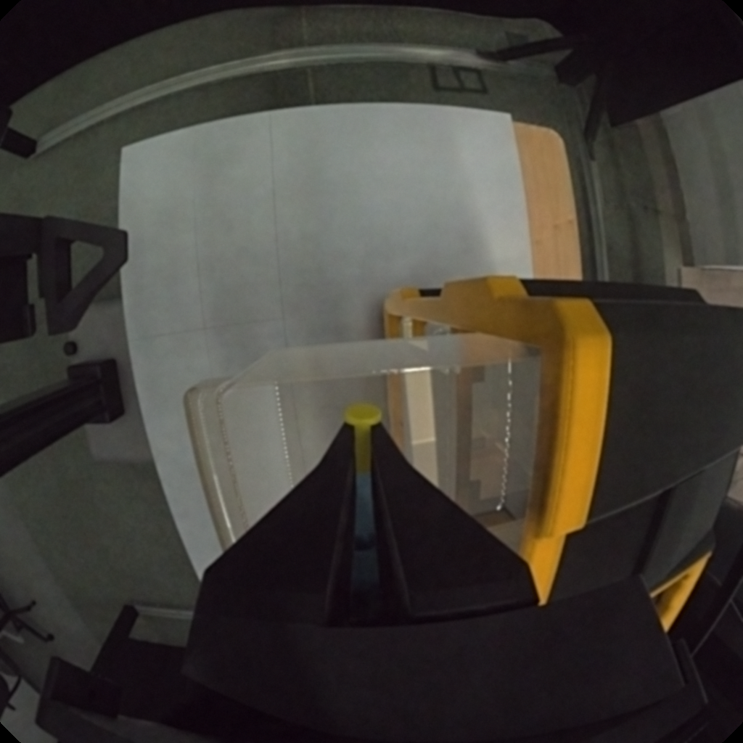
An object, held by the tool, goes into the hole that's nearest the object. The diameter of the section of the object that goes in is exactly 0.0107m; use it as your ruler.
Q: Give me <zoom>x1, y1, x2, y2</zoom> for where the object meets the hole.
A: <zoom>270, 360, 480, 570</zoom>
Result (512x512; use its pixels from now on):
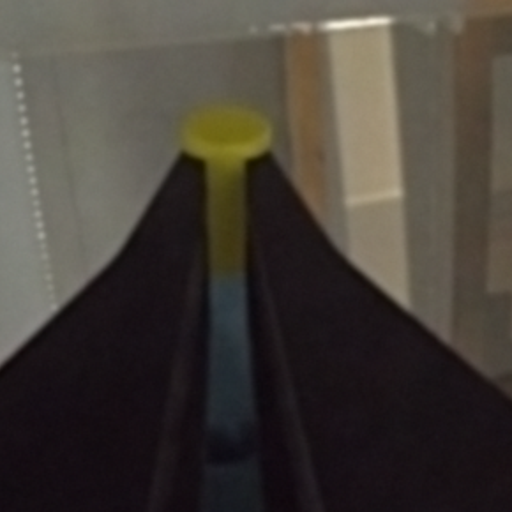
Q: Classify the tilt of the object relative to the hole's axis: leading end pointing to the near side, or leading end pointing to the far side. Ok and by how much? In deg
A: far side, 10°
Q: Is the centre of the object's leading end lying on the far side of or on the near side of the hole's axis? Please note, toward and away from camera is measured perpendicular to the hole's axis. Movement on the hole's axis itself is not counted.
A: far side
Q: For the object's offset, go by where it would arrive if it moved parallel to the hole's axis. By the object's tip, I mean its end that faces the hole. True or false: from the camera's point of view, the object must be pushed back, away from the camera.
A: False
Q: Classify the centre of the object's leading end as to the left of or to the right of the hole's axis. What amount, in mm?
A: right, 1.5 mm
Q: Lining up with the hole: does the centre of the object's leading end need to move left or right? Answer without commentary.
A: left
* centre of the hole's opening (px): (222, 440)
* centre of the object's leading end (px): (222, 271)
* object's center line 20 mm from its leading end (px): (225, 151)
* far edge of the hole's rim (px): (221, 416)
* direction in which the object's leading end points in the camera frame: [-0.03, 0.93, 0.37]
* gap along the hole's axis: 24.2 mm
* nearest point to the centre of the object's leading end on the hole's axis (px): (212, 301)
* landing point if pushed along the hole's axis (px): (230, 405)
